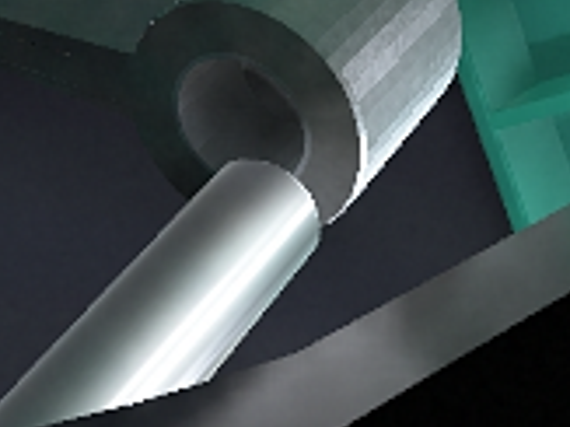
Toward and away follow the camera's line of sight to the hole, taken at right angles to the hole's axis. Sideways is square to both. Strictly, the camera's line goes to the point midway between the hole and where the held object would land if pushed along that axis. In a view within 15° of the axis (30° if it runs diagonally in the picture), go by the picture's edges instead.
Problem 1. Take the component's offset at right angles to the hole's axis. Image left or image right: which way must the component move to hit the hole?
Image left

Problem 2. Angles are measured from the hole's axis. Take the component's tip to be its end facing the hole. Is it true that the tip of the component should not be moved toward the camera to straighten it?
Yes

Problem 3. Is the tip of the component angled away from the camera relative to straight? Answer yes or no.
no

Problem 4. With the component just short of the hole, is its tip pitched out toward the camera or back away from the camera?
Out toward the camera

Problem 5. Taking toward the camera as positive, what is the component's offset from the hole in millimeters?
-2.7 mm

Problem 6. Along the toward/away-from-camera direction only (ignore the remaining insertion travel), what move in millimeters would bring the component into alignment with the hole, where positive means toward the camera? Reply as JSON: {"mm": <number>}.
{"mm": 2.7}

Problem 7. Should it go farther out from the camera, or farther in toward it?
Farther in toward the camera, 2.7 mm.
